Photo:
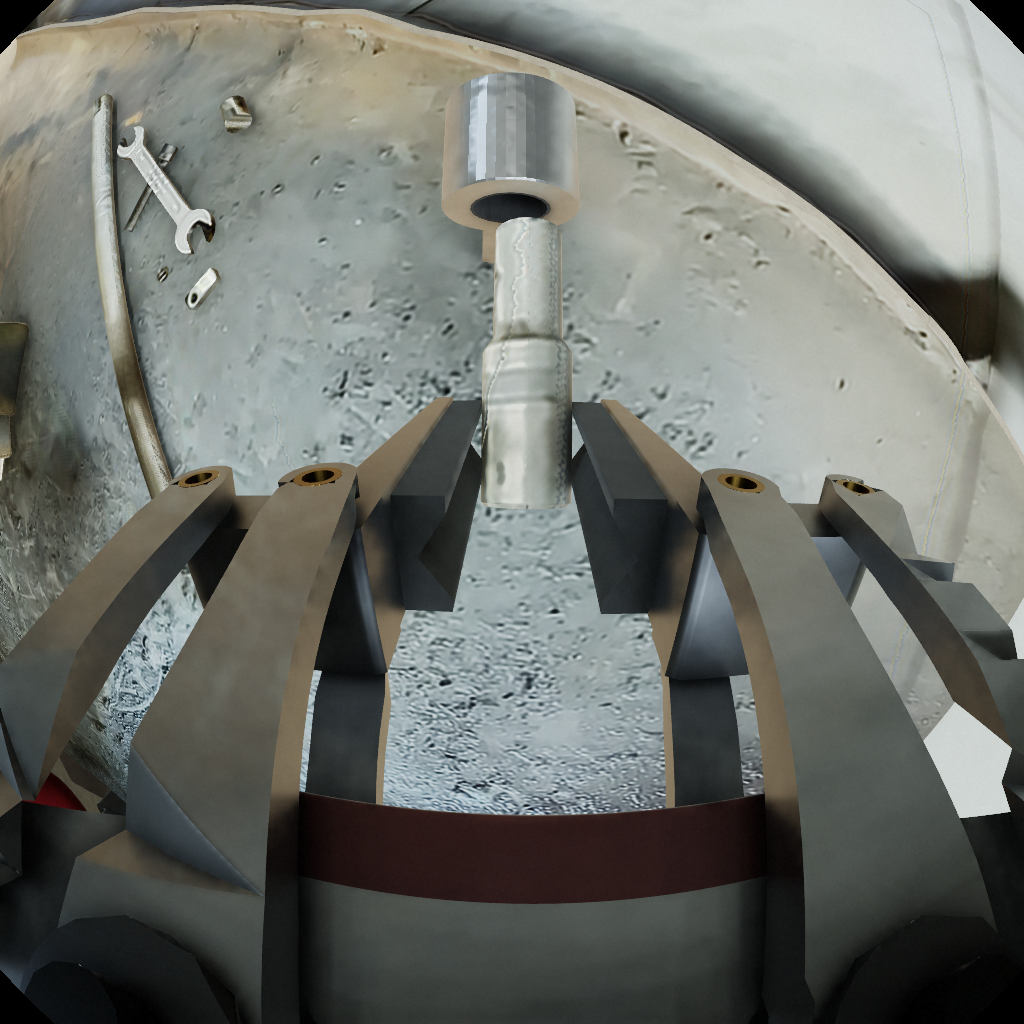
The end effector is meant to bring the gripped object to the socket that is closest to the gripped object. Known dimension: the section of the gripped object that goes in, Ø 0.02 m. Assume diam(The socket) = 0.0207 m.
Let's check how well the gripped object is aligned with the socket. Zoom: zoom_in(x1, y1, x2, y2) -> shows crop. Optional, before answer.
zoom_in(320, 170, 780, 630)
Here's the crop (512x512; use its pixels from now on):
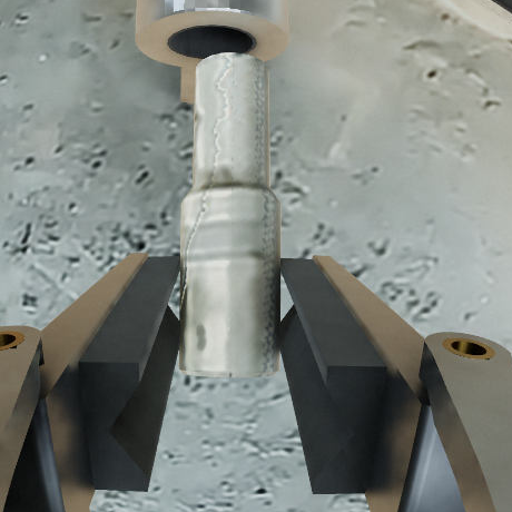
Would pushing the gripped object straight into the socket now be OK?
No. Swing the gripped object's back end 7° further from the camera, pivoting on its leading end. Shift the gripped object 4.9 mm to the left and 3.1 mm further from the camera. Then guide it straight in.
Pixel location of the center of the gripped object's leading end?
[231, 69]
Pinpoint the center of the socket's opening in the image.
[212, 43]
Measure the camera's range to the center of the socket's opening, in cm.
14.3 cm
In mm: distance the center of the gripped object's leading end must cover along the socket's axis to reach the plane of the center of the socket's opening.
8.7 mm
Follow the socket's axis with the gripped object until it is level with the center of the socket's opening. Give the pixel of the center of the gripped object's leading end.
[231, 38]
